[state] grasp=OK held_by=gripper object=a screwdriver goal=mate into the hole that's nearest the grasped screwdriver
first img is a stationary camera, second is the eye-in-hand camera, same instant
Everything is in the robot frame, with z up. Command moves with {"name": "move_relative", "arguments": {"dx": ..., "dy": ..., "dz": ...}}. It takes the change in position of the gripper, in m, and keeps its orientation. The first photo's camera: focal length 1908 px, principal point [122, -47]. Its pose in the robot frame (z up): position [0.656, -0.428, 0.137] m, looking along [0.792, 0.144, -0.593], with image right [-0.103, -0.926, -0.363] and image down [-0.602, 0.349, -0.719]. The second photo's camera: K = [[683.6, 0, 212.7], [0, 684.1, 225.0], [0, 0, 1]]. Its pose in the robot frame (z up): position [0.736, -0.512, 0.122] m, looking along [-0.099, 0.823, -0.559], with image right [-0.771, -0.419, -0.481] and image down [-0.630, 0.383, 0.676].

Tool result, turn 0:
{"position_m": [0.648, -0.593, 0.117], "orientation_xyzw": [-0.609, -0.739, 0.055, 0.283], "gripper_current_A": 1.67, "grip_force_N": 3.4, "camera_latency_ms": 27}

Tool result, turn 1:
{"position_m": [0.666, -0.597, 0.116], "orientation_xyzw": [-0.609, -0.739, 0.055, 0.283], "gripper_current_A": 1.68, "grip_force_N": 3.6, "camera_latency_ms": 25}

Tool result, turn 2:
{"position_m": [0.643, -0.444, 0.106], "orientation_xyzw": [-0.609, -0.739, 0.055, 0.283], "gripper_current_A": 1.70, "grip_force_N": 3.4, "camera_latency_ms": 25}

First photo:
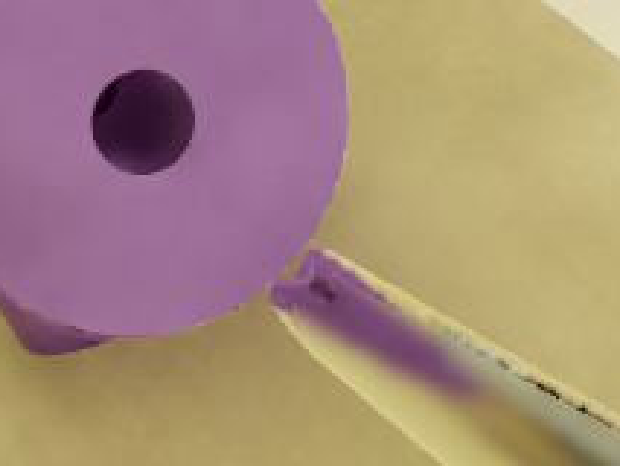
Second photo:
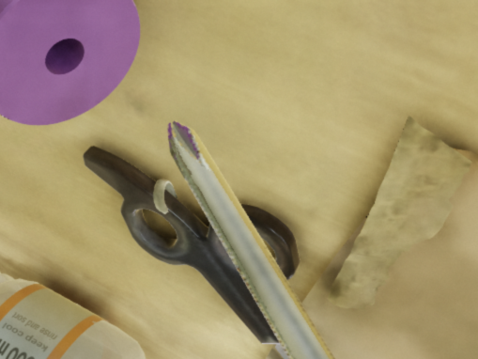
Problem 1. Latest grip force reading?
3.4 N

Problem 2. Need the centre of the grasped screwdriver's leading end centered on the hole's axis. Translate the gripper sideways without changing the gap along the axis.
{"name": "move_relative", "arguments": {"dx": 0.004, "dy": 0.001, "dz": 0.008}}
